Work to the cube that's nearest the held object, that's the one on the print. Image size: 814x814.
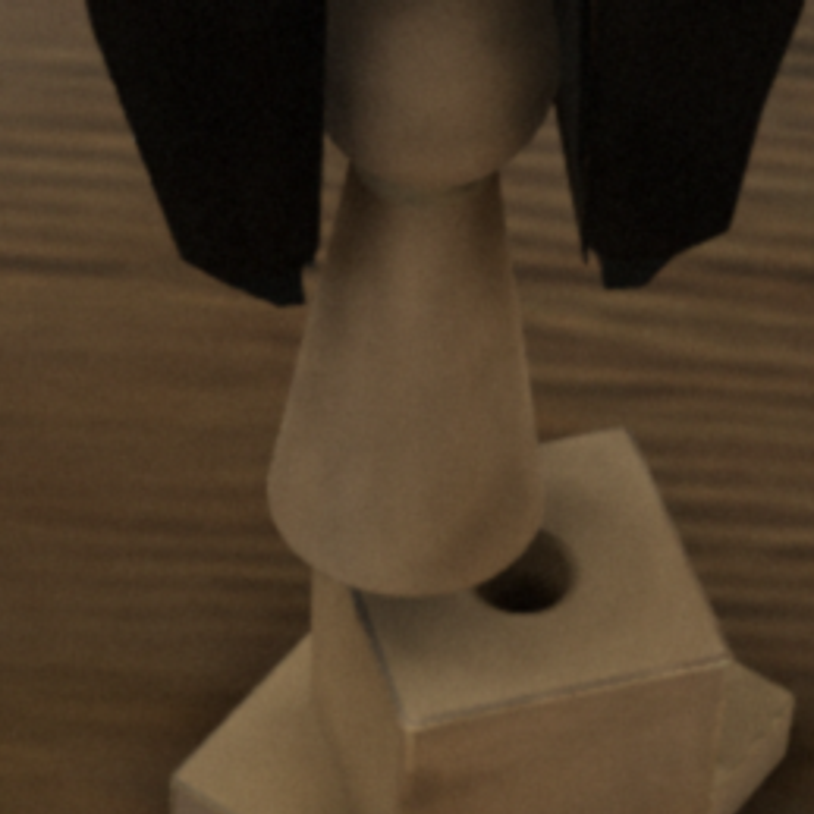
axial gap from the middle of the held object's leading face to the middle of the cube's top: 8.4 mm
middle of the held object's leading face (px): (405, 496)
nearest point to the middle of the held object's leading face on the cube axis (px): (526, 508)
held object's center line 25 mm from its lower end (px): (417, 289)
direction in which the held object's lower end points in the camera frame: [-0.08, 0.58, 0.81]
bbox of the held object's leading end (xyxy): [267, 397, 542, 600]
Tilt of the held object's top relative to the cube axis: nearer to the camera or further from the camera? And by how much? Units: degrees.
1 deg further
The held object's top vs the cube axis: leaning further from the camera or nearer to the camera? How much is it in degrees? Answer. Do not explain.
1 deg further
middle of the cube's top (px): (521, 570)
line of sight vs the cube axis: 41 deg
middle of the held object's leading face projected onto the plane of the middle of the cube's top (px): (403, 559)
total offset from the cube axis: 10.6 mm
